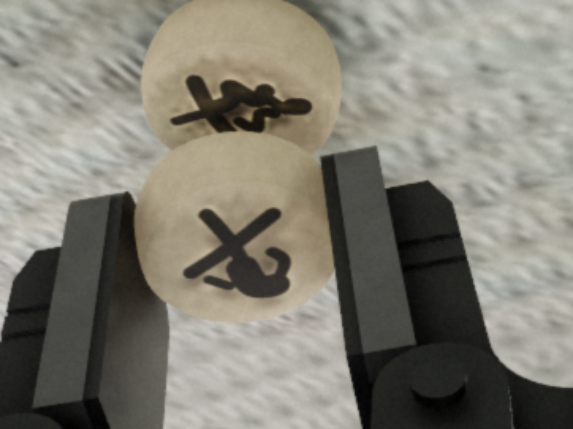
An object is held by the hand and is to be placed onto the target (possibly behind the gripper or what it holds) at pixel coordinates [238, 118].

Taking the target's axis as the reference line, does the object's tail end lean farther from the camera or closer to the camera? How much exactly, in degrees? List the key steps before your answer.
Leading end at (236, 198)
10 mm back along its center line: (239, 257)
If it were straight, that would be at (228, 264)
The difference has a component of 6.9 px closer to the camera
At about 4.89 px/mm, that's 6.9 / 4.89 = 1.4 mm
Its tail end leans asin(1.4 / 10) = 8° that way, so its leading end points farther from the camera
Answer: closer, 8°
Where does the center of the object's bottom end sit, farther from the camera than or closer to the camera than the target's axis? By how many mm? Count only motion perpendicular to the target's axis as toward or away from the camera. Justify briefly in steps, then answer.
Leading end at (236, 198), target at (238, 118)
Gap along the axis ≈ 8.0 mm
Pushed straight on, it lands at (241, 149)
Its miss has a component of 30.4 px farther from the camera
Scale that way ≈ 5.24 px/mm
Offset = 30.4 / 5.24 = 5.8 mm
Answer: farther, 5.8 mm
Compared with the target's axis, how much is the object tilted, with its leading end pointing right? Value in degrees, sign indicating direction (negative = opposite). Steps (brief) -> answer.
Leading end at (236, 198)
10 mm back along its center line: (239, 257)
If it were straight, that would be at (228, 264)
The difference has a component of 9.9 px right
At about 8.45 px/mm, that's 9.9 / 8.45 = 1.2 mm
Its tail end leans asin(1.2 / 10) = 7° that way, so its leading end points left
Answer: -7
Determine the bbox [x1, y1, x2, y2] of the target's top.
[144, 50, 332, 179]
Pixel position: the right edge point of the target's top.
(334, 129)
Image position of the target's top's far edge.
(231, 179)
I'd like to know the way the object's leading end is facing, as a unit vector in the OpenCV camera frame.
[-0.06, -0.71, 0.70]
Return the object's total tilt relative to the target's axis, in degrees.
11°
